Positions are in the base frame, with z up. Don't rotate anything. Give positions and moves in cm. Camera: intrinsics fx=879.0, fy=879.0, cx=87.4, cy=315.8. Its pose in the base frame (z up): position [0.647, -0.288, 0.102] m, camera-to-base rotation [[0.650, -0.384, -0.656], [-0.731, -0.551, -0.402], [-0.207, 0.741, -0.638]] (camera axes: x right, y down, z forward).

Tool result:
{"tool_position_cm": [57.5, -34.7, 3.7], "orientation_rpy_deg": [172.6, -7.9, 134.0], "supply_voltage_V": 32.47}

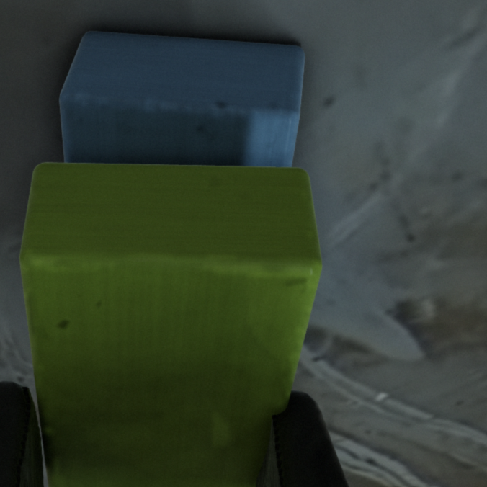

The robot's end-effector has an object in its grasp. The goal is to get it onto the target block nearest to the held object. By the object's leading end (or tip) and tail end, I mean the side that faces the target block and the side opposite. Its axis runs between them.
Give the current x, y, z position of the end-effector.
[57.5, -34.7, 3.7]
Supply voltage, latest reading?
32.47 V
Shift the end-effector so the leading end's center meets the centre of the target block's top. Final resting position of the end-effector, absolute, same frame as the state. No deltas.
[57.3, -34.8, 2.5]
